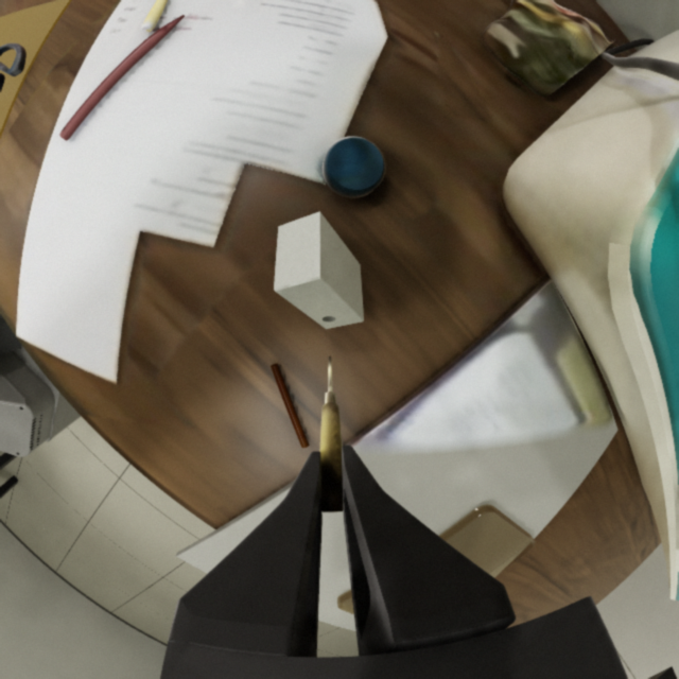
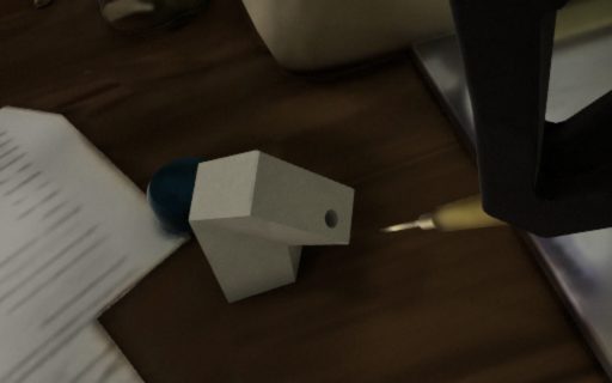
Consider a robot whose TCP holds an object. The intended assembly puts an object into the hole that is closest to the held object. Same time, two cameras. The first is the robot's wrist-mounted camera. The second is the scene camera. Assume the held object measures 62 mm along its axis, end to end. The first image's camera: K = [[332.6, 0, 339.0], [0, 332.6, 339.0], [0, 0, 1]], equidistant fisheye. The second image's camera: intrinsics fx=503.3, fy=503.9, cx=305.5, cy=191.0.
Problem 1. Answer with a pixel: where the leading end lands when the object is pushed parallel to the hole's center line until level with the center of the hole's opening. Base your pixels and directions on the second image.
[344, 232]
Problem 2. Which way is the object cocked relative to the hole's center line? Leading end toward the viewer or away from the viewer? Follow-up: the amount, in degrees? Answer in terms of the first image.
11 degrees away
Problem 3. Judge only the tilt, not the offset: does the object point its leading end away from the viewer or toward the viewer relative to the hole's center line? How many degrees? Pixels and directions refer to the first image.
11 degrees away
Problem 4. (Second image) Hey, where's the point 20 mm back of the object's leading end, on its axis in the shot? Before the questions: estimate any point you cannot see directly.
[434, 220]
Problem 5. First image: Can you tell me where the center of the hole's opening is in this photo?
[329, 319]
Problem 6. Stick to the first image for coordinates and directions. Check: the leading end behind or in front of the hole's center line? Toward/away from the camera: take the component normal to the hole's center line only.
behind
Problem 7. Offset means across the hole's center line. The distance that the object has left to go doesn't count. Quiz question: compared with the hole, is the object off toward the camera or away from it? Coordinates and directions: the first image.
Away from it
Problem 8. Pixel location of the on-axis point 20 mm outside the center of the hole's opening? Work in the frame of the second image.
[386, 215]
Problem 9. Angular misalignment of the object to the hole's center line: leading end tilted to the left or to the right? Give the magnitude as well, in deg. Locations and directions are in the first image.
0 degrees
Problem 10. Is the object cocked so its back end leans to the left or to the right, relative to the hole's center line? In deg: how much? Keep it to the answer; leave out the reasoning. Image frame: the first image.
0 degrees
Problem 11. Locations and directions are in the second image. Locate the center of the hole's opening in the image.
[331, 218]
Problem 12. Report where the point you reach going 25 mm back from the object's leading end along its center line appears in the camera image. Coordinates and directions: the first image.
[330, 414]
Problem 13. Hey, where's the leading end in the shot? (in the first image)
[329, 355]
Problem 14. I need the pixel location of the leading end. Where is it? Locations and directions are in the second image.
[379, 231]
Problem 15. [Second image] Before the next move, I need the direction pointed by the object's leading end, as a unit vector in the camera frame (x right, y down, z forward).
[-0.57, 0.20, 0.79]
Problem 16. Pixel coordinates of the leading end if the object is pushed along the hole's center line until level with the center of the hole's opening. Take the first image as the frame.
[329, 325]
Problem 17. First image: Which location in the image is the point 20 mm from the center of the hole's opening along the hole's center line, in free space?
[330, 367]
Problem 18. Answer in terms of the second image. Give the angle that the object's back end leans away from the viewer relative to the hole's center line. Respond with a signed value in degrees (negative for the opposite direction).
-9
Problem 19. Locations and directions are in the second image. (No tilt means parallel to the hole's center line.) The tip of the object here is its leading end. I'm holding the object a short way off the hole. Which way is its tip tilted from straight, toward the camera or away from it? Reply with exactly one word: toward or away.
away
